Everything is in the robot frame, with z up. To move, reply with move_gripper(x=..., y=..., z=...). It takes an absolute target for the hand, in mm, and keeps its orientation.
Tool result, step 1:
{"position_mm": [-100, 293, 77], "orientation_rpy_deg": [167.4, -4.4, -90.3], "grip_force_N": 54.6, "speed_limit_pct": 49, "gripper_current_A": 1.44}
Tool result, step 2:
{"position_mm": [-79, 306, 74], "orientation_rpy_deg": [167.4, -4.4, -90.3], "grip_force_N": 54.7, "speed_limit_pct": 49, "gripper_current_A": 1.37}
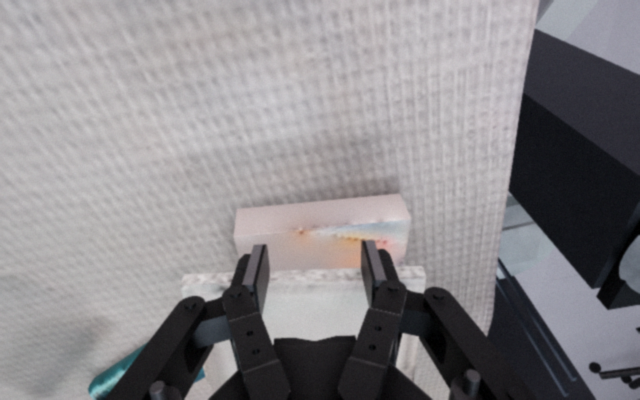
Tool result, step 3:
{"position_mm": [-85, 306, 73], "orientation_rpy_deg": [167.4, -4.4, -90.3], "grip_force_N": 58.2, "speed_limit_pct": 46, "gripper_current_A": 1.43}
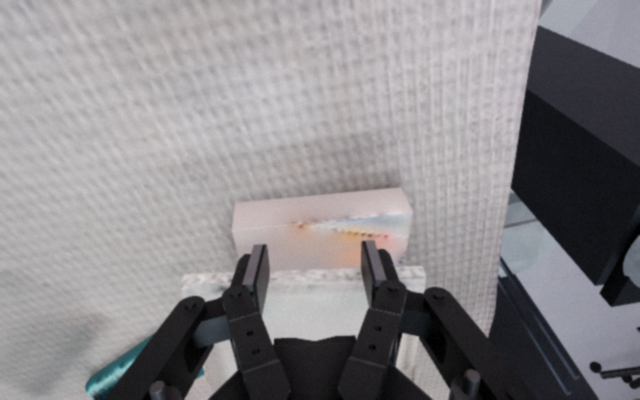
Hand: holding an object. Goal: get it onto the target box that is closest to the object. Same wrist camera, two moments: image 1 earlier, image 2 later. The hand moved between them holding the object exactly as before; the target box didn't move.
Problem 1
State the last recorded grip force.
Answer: 58.2 N

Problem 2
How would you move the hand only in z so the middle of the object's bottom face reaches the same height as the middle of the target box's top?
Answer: move_gripper(x=-85, y=306, z=28)
